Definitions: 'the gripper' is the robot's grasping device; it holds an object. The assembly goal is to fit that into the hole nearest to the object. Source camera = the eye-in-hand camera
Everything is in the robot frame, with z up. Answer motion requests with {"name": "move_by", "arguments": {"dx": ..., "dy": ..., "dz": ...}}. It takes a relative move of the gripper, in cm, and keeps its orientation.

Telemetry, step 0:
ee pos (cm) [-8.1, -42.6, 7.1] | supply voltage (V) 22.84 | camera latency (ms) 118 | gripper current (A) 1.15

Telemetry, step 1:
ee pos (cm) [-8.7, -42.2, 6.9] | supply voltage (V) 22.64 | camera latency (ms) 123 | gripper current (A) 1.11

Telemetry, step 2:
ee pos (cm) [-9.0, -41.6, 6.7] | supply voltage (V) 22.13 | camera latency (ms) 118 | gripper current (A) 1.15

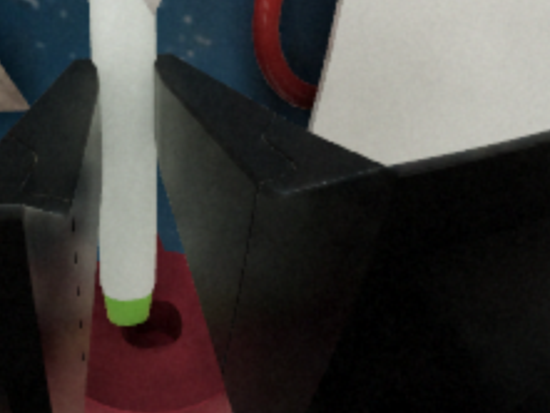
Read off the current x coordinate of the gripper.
-9.0 cm

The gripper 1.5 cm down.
{"name": "move_by", "arguments": {"dx": 0.0, "dy": 0.0, "dz": -1.5}}

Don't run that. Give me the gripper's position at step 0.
[-8.1, -42.6, 7.1]
